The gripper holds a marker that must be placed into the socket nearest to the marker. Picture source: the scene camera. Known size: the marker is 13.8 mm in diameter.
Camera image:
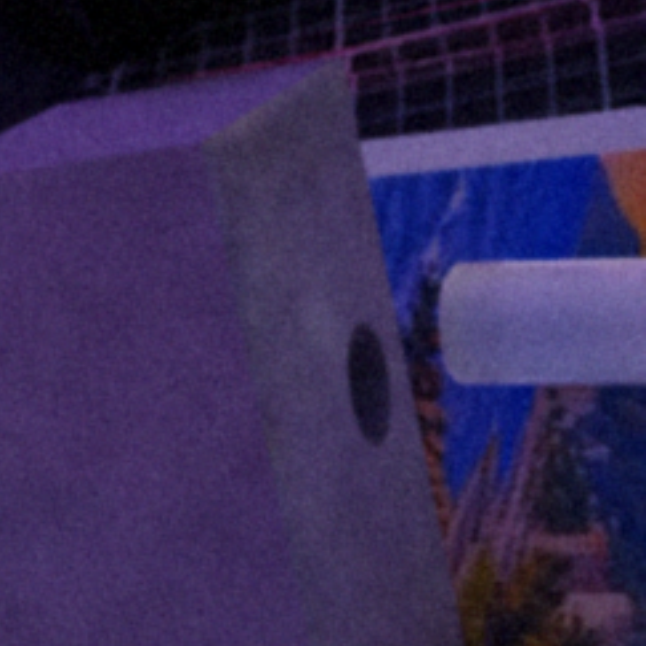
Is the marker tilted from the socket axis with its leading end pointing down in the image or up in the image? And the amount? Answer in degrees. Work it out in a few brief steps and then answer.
Leading end at (448, 323)
10 mm back along its center line: (539, 321)
If it were straight, that would be at (536, 314)
The difference has a component of 7.6 px down in the image
At about 8.97 px/mm, that's 7.6 / 8.97 = 0.8 mm
Its rear end leans asin(0.8 / 10) = 5° that way, so its leading end points up in the image
Final answer: 5 degrees up

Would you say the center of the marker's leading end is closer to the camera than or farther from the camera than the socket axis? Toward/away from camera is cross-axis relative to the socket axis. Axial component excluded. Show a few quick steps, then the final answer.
Leading end at (448, 323), socket at (369, 384)
Gap along the axis ≈ 12.2 mm
Pushed straight in, it lands at (345, 334)
Its miss has a component of 18.3 px closer to the camera
Scale that way ≈ 2.79 px/mm
Offset = 18.3 / 2.79 = 6.6 mm
Final answer: closer
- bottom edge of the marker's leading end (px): (450, 384)
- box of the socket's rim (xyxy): [348, 321, 390, 446]
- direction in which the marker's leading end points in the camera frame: [-0.89, 0.04, 0.46]
